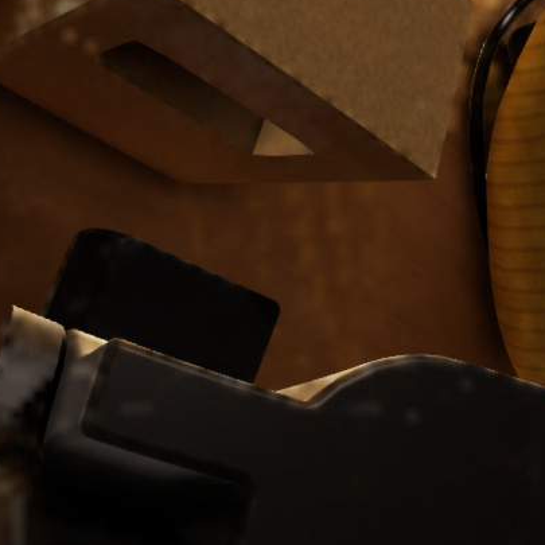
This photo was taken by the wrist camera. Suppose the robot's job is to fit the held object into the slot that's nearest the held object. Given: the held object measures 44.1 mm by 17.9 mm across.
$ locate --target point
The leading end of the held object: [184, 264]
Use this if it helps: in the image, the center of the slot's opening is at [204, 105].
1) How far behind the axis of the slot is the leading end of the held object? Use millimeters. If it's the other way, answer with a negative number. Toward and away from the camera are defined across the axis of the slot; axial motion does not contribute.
-0.6

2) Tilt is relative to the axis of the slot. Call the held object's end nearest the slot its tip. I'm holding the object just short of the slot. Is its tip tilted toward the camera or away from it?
Toward the camera.

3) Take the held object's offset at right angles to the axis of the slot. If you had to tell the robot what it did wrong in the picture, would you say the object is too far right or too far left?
I'd say it's too far right.

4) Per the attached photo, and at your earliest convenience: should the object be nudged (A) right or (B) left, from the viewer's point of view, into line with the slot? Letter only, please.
B

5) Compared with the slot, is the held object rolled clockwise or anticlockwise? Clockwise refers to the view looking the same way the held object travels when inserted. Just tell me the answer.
clockwise

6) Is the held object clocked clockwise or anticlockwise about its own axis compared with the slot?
clockwise
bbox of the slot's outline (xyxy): [86, 38, 319, 157]
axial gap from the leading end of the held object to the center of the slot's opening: 32.1 mm
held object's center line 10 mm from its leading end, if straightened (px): [166, 312]
